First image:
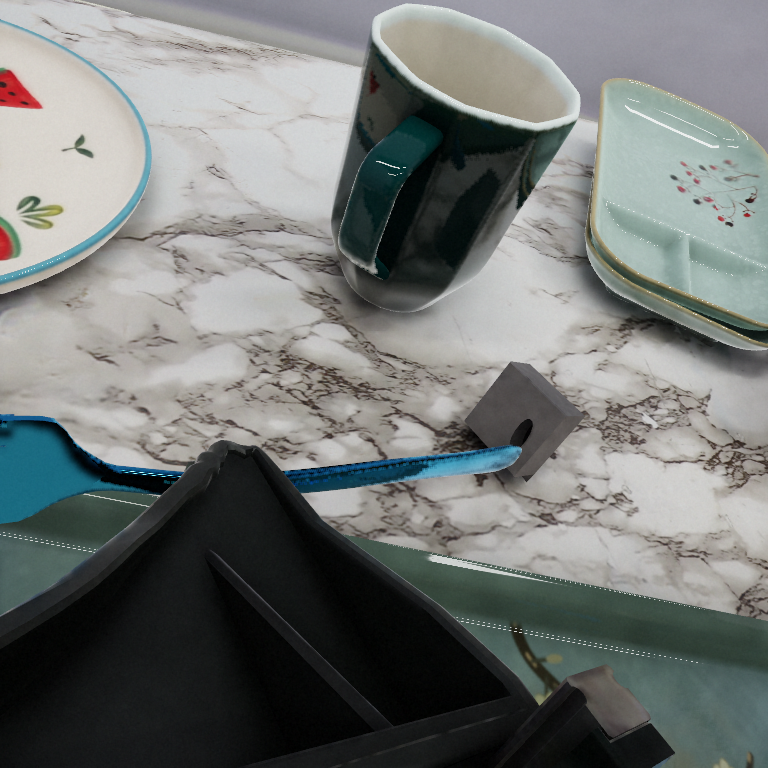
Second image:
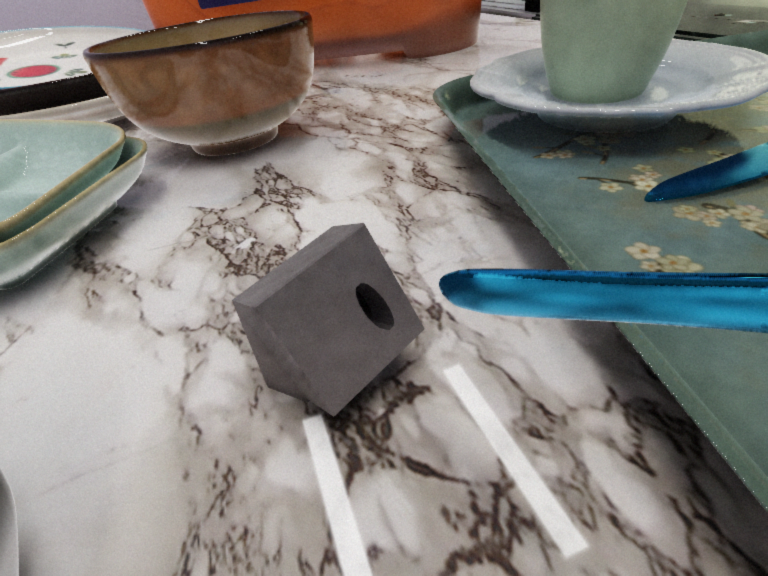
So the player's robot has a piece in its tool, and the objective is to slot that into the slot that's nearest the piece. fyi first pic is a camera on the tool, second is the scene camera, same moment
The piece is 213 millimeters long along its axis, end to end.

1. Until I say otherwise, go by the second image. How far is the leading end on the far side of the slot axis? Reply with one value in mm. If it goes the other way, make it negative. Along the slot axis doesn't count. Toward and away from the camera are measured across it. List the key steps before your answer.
The second image: leading end at x=443, y=290, slot at x=375, y=307
The first image: leading end at x=517, y=456, slot at x=520, y=434
Let g be the gap along the axis, d the offset away from the second image's camera, and s the offset downward in the second image
s ≈ -6.3 mm
In the second image it looks 14.3 mm out along the axis: 0.54 g + 0.84 d + 0.05 s = 14.3
In the first image it looks 7.8 mm across the axis (down is positive): 1.0 d = 7.8
Solving: g = 14.9 mm, d = 7.8 mm
Final answer: 7.8

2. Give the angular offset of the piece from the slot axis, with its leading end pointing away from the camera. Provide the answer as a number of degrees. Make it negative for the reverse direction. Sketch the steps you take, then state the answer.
If it were straight, the piece would be seen about 41° from end-on
It's seen about 41° from end-on
Its rear end leans 41 - 41 = 0°
Final answer: 0

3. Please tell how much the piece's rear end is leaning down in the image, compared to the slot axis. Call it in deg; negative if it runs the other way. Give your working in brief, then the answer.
Leading end at x=443, y=290
50 mm back along its center line: x=694, y=315
If it were straight, that would be at x=692, y=317
The difference has a component of 2.6 px up in the image
At about 7.58 px/mm, that's 2.6 / 7.58 = 0.3 mm
Its rear end leans asin(0.3 / 50) = 0° that way
Final answer: 0
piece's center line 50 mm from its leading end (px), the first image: x=439, y=464
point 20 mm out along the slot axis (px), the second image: x=426, y=317
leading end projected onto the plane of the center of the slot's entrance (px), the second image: x=404, y=286
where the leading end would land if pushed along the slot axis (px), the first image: x=536, y=454

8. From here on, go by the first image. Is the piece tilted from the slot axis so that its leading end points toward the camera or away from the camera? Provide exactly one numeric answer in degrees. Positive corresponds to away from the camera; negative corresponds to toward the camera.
0
